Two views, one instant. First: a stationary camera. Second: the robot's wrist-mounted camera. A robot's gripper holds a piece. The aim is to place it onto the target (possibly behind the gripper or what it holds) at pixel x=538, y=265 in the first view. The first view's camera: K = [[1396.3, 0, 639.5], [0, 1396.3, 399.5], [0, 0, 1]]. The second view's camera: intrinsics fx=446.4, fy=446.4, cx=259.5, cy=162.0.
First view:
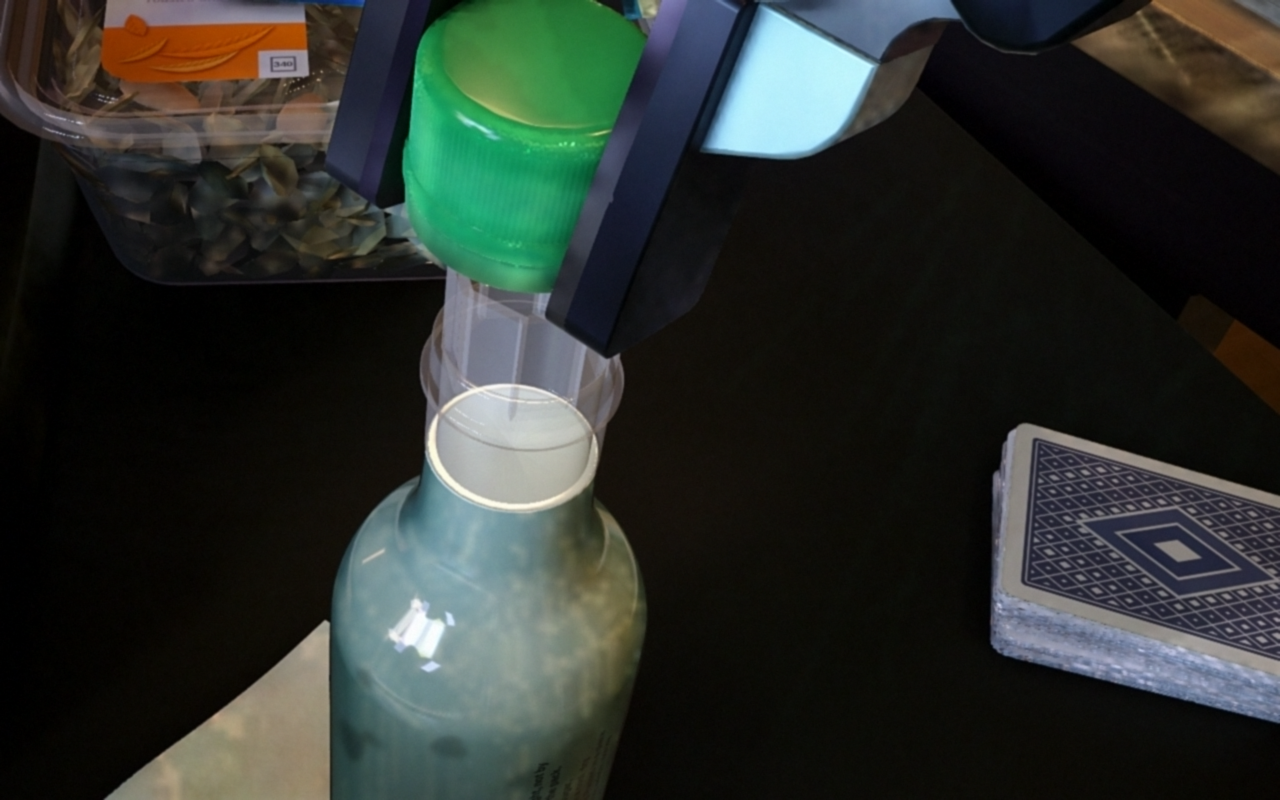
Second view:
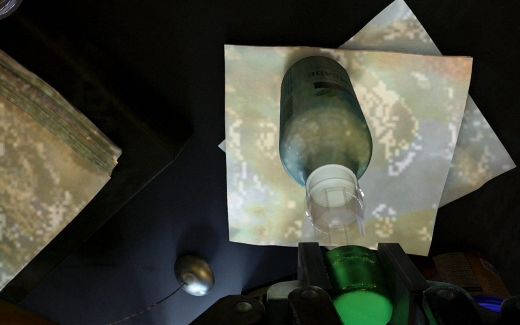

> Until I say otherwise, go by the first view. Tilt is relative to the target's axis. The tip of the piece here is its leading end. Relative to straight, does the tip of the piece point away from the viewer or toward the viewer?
away
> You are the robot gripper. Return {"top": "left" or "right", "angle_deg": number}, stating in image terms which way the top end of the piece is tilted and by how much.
{"top": "right", "angle_deg": 2}
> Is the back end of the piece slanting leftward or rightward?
It slants rightward.
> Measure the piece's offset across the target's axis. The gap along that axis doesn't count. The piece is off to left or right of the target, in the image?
Left
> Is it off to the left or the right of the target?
left
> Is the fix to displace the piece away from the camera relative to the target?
Yes
